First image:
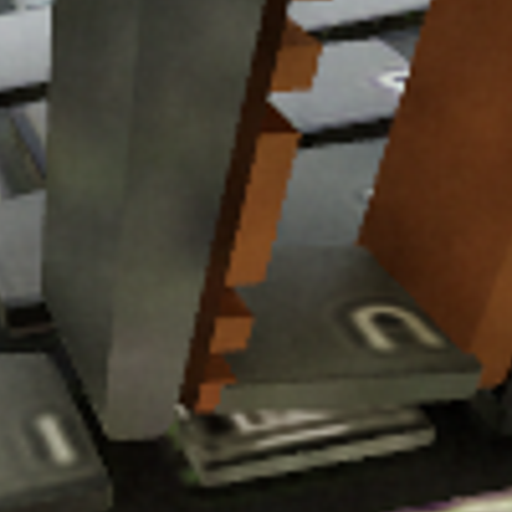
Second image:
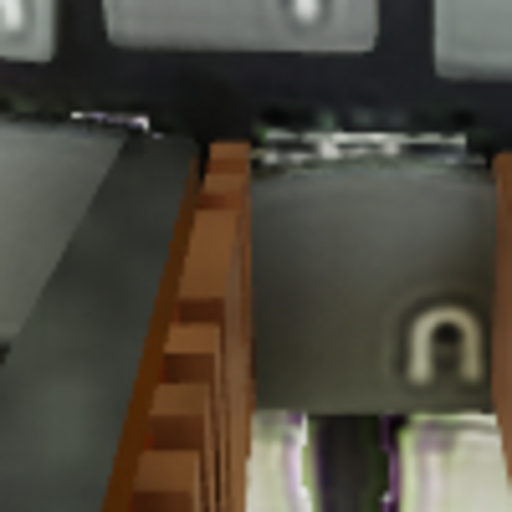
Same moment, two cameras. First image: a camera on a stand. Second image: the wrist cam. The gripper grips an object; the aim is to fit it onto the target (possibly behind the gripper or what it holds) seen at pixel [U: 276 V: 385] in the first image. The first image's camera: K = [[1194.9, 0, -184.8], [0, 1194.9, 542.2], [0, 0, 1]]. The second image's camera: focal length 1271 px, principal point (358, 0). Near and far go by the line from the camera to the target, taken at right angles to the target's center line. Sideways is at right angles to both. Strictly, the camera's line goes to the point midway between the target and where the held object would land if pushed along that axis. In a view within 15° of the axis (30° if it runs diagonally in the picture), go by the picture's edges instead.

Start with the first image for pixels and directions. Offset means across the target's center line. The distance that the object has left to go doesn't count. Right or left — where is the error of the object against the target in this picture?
Right
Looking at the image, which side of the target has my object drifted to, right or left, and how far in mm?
Right, 1 mm
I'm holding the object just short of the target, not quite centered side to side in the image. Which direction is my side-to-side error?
Rightward.
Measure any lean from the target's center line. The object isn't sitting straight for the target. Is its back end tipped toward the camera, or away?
Away
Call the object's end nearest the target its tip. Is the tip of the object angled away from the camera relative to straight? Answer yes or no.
no
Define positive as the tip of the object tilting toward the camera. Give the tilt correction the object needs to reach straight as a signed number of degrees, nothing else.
-5
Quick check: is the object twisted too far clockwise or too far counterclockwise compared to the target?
clockwise
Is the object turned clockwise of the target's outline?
Yes.
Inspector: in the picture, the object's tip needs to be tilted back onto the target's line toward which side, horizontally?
Right
